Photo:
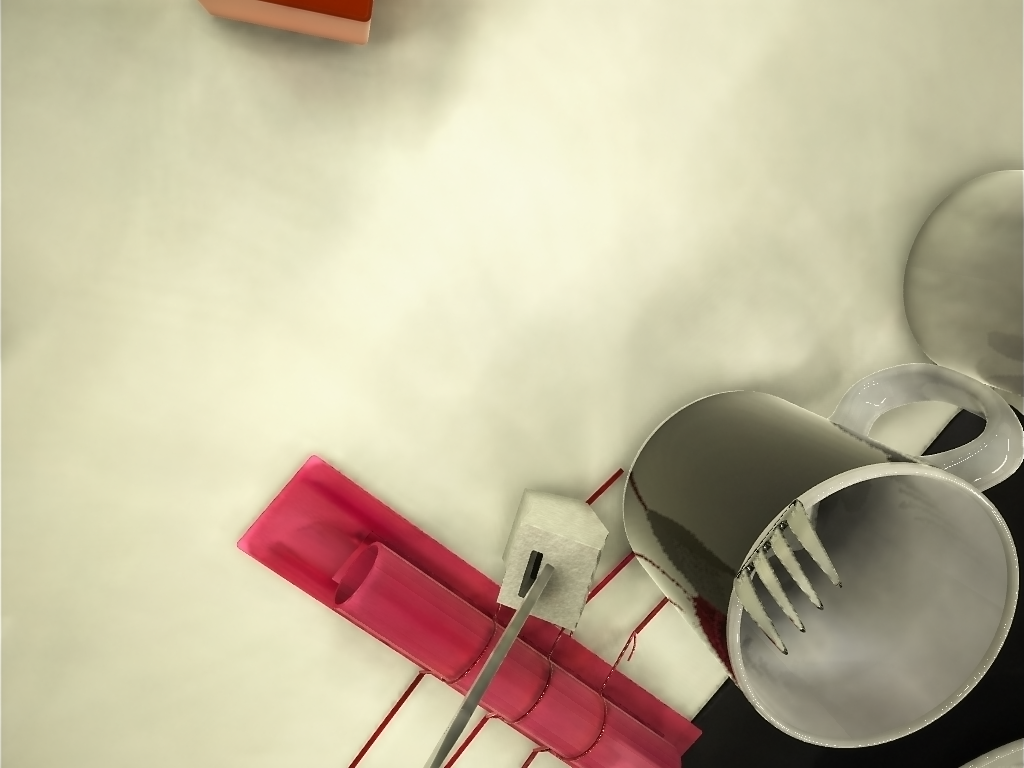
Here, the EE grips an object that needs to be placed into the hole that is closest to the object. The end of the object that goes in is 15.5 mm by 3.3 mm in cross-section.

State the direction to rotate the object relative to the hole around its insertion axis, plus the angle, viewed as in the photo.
counterclockwise, 15°
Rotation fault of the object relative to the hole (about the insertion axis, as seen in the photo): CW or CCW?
CW
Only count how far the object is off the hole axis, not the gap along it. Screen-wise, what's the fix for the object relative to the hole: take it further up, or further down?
Take it further up on the screen.
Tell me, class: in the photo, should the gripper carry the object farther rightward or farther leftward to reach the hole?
It should carry it farther leftward.
